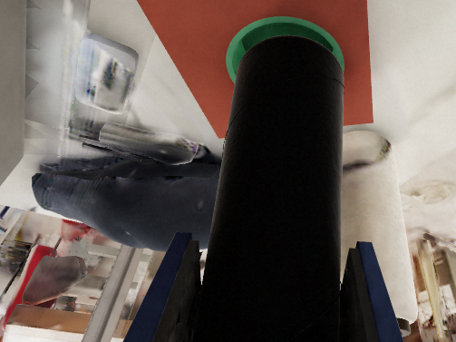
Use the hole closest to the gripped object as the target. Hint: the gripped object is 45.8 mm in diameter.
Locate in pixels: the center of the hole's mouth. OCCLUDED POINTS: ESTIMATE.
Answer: (285, 68)

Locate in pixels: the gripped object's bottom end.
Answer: (290, 74)

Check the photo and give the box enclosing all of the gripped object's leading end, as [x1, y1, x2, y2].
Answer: [241, 33, 340, 107]

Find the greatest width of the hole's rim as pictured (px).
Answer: 107 px

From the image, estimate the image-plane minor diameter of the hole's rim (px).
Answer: 82 px

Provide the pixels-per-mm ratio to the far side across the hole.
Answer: 1.7

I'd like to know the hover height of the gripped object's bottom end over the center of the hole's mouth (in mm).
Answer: 3.0 mm

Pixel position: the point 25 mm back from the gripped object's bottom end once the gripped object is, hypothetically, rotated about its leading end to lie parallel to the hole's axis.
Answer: (287, 116)

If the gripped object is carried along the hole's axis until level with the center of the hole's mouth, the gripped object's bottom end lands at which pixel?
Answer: (291, 69)

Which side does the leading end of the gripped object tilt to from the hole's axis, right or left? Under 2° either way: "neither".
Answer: neither

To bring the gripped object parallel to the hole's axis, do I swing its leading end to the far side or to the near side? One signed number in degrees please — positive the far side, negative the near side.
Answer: 1

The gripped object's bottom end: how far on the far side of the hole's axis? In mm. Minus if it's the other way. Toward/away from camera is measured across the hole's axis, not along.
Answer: 0.5
